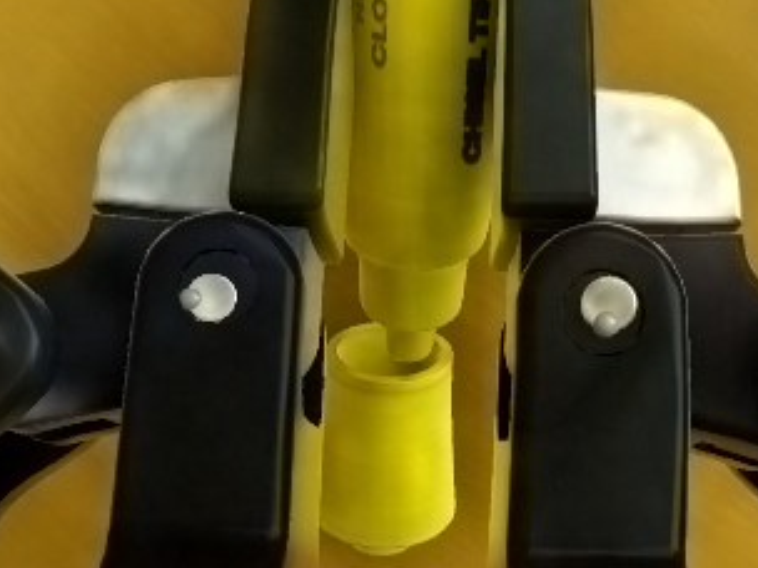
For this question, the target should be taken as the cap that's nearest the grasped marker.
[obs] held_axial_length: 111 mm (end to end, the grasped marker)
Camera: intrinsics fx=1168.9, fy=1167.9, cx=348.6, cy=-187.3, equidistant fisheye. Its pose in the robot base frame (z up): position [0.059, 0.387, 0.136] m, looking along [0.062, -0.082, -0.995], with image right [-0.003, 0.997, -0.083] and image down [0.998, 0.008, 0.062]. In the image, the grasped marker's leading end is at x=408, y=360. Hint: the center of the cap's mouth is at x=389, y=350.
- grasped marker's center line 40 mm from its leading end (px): x=421, y=59
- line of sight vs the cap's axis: 60°
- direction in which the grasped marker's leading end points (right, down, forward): [-0.01, 0.97, 0.25]
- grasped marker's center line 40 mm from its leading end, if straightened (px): x=422, y=34
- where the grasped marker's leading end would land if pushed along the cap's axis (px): x=407, y=373

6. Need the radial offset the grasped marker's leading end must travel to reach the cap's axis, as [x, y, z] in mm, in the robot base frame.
[-0.1, -2.4, -5.2]

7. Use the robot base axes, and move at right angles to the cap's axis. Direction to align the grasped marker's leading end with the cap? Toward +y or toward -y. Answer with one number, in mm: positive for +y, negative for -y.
-2.4

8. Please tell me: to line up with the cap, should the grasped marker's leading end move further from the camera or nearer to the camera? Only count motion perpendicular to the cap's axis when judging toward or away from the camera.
further

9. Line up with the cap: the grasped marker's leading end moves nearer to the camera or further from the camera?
further

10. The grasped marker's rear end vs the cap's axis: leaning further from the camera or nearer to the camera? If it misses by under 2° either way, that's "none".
nearer

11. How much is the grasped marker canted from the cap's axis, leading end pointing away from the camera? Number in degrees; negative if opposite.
+11

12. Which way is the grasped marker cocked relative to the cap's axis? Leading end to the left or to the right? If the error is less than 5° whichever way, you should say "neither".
neither

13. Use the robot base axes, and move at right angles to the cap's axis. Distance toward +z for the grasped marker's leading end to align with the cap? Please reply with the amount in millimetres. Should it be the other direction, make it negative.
-5.2

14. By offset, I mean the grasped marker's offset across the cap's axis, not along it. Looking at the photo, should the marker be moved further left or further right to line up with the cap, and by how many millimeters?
Further left, 2.3 mm

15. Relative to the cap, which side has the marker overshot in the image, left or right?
Right

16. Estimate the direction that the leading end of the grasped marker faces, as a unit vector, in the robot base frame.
[0.98, -0.02, -0.19]
